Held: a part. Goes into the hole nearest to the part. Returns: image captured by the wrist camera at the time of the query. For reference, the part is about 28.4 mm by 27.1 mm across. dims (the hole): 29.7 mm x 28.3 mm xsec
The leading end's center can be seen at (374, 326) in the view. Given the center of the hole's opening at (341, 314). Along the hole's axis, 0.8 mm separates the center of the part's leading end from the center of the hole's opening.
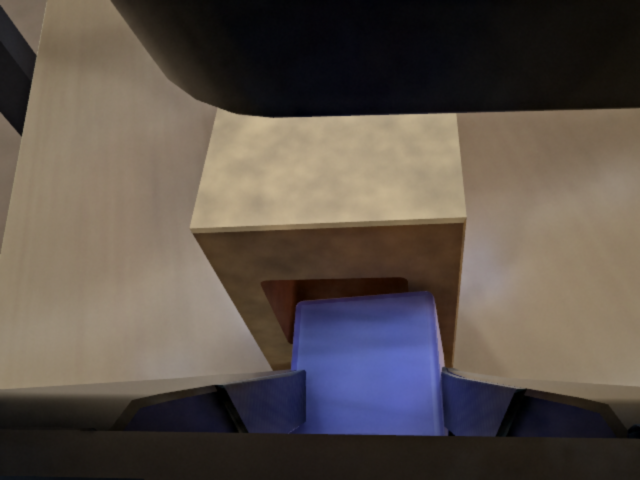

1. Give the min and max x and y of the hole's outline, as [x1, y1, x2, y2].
[258, 276, 411, 344]
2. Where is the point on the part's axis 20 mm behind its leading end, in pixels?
(374, 420)
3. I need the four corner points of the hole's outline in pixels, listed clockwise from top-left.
(258, 280), (407, 276), (411, 343), (289, 344)
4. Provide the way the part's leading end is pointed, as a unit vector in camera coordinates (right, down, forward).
[0.05, -0.81, 0.58]
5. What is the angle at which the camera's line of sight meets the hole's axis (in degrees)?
63 deg
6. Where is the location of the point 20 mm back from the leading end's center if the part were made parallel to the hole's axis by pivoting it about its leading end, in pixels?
(372, 421)
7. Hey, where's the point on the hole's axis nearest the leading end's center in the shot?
(341, 318)
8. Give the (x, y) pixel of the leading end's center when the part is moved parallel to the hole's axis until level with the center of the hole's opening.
(374, 323)
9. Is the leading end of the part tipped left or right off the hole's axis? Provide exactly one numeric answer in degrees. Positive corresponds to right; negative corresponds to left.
-1
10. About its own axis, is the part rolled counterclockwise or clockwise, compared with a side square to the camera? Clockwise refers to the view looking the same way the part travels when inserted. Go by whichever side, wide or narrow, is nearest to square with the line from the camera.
counterclockwise
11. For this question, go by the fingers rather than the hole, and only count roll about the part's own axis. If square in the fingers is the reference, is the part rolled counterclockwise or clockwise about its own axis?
counterclockwise
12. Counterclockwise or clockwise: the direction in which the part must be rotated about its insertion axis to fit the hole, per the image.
clockwise
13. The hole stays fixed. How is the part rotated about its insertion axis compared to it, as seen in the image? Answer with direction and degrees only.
counterclockwise 5 degrees
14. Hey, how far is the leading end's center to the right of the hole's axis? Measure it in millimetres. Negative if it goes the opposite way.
7
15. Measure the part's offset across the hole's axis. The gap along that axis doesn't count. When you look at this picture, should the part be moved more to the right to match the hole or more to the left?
left
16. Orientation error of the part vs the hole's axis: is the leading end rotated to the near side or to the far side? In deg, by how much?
far side, 1 deg
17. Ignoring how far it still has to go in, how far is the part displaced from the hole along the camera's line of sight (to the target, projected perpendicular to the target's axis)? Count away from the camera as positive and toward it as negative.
+3 mm
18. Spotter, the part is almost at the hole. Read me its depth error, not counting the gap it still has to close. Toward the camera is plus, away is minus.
-3 mm
